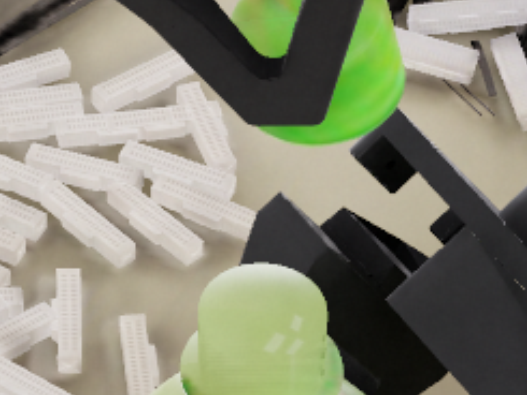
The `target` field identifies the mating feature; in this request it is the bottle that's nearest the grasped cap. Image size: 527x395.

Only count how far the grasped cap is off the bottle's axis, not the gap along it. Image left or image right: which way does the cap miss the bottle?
Image right

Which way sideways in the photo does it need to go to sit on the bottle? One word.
left

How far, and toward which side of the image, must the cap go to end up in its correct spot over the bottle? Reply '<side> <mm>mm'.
left 9.5mm

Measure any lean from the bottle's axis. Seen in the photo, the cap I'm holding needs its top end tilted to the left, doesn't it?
No

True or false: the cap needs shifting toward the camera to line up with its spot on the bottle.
True

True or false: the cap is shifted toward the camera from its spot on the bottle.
False
